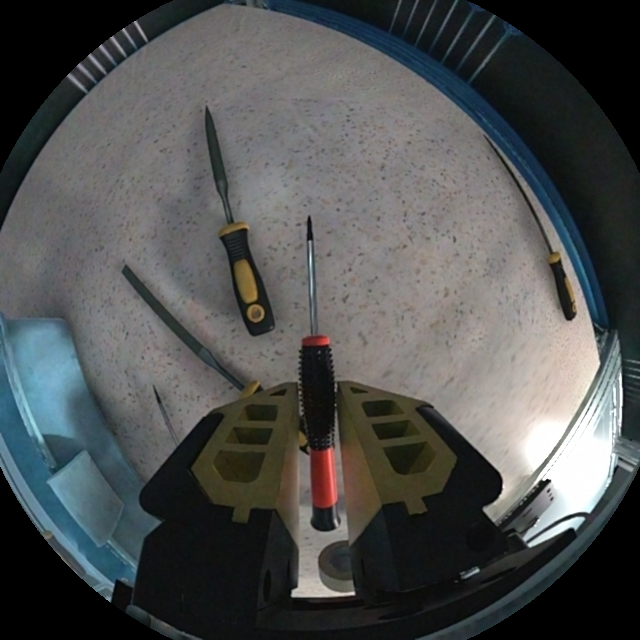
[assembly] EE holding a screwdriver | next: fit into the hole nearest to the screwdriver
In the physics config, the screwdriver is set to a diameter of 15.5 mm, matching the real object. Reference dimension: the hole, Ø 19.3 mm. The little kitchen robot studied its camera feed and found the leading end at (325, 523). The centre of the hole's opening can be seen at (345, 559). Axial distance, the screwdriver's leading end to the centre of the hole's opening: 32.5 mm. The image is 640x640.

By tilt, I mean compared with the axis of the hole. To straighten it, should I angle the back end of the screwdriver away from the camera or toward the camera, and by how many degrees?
Toward the camera, 4 degrees

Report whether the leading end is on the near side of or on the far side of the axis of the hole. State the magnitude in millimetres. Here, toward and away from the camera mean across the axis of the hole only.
far side, 5 mm

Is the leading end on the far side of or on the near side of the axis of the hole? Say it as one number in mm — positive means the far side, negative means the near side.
5

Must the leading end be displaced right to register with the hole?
yes

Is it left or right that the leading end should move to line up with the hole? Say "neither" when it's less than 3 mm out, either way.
right

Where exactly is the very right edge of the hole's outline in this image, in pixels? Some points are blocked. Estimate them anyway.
(363, 558)

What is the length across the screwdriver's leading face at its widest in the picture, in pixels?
31 px

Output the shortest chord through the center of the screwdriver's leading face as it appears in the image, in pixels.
20 px

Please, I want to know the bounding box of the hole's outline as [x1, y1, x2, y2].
[328, 547, 363, 572]

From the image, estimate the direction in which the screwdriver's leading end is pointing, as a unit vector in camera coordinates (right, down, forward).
[0.05, 1.00, -0.02]

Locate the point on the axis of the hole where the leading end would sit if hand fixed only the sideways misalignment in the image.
(347, 529)

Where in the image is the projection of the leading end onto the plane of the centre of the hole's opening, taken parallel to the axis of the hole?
(327, 553)
